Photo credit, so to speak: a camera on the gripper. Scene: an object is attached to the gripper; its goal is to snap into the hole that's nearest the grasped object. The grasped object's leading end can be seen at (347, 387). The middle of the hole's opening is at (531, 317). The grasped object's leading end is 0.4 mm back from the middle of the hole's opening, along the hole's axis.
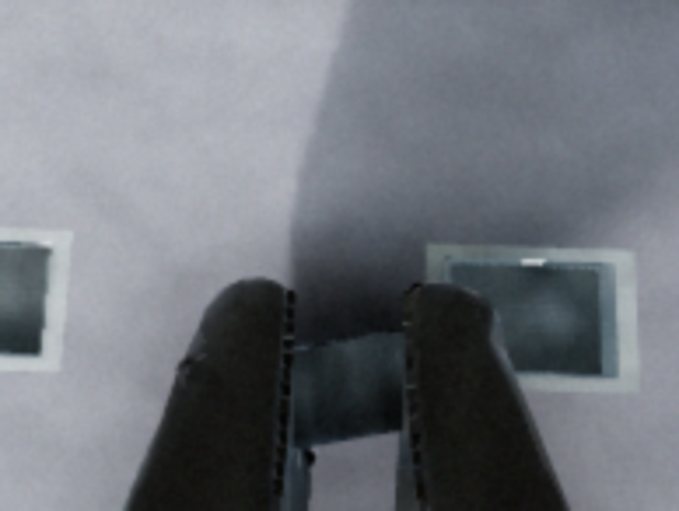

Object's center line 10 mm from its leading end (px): (349, 394)
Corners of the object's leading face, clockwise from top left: (263, 352), (415, 325), (432, 422), (277, 451)
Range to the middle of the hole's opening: 11.5 cm
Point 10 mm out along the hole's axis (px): (550, 318)
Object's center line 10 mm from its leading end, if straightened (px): (348, 395)
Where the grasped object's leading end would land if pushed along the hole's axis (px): (347, 387)
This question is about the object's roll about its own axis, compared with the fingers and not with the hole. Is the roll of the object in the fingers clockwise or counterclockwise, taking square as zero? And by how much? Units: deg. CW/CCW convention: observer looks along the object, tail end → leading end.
11 degrees counterclockwise
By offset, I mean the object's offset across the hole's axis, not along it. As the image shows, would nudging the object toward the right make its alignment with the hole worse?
No
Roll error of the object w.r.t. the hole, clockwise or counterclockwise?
Counterclockwise
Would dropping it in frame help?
No
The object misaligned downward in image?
Yes
